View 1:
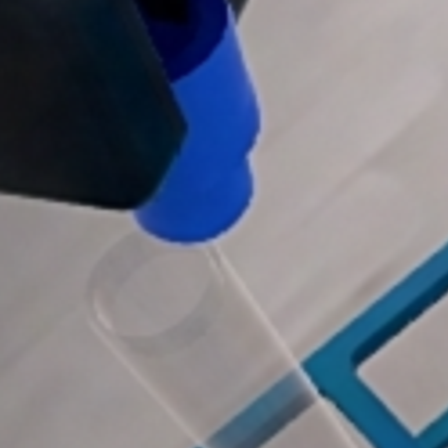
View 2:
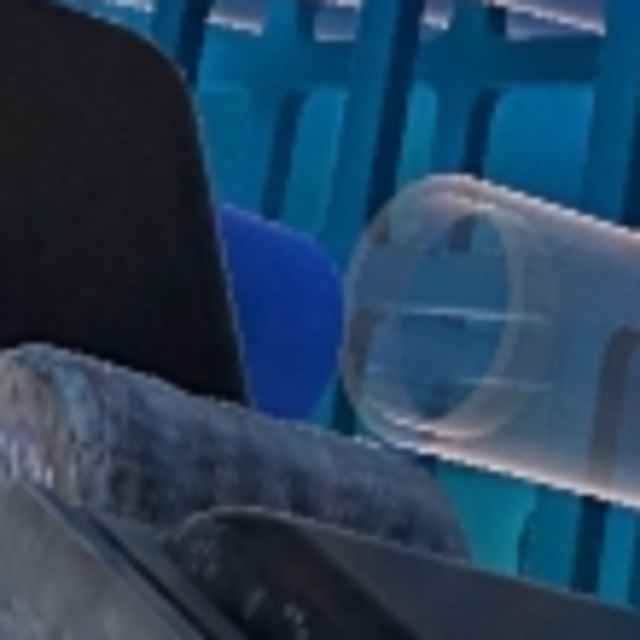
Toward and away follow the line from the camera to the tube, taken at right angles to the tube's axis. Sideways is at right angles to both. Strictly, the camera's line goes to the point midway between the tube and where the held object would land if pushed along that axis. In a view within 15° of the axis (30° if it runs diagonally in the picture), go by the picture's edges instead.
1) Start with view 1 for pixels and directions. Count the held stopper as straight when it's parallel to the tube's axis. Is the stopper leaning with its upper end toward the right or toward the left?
Its upper end is leaning toward the right.
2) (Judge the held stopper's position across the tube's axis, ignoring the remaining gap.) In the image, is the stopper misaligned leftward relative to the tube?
No
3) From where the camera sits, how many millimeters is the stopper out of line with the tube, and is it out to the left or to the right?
6.6 mm, to the right
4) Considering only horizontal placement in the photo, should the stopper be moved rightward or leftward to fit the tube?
It should be moved leftward.
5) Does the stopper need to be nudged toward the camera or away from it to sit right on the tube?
Toward it
